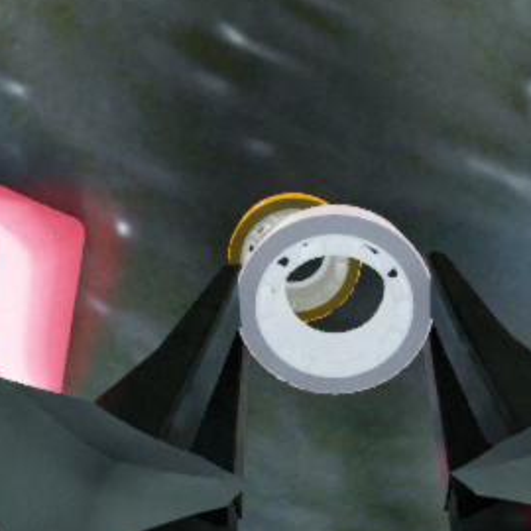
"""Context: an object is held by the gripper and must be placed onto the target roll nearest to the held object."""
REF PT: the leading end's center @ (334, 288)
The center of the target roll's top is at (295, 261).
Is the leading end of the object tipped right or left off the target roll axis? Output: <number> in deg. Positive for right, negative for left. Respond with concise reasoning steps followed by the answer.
Leading end at (334, 288)
10 mm back along its center line: (334, 300)
If it were straight, that would be at (340, 300)
The difference has a component of 6.0 px left
At about 4.28 px/mm, that's 6.0 / 4.28 = 1.4 mm
Its tail end leans asin(1.4 / 10) = 8° that way, so its leading end points right
Answer: 8

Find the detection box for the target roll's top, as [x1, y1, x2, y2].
[227, 196, 361, 323]

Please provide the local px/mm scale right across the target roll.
3.2

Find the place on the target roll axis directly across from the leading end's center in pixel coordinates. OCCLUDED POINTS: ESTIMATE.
(300, 288)

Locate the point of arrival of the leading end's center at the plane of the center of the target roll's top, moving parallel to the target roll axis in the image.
(322, 262)

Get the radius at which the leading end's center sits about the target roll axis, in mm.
8.7

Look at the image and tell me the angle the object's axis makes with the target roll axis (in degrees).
8
